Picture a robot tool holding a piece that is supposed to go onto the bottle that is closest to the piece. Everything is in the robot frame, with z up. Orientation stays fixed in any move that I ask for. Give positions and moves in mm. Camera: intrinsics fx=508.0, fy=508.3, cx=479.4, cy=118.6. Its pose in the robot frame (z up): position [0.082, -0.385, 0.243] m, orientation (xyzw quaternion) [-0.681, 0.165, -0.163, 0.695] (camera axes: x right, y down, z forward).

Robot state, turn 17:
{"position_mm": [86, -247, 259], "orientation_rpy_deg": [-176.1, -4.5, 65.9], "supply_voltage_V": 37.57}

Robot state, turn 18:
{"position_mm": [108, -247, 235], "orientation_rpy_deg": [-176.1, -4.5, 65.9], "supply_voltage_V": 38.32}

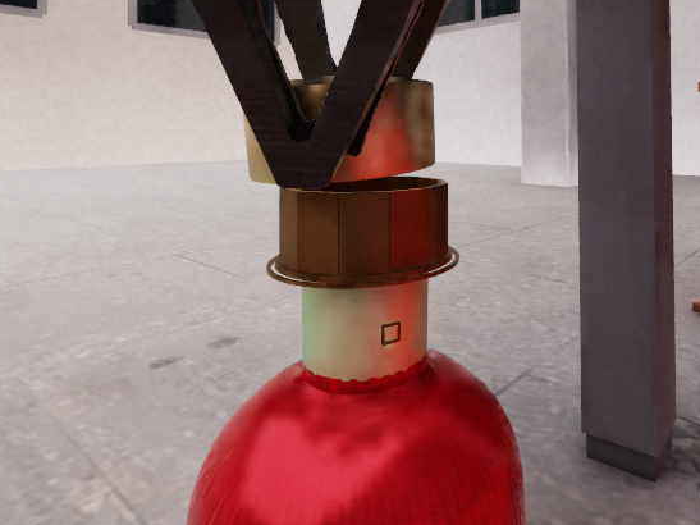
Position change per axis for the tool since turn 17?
[22, 0, -24]
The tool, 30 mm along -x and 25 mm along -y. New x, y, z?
[78, -272, 235]
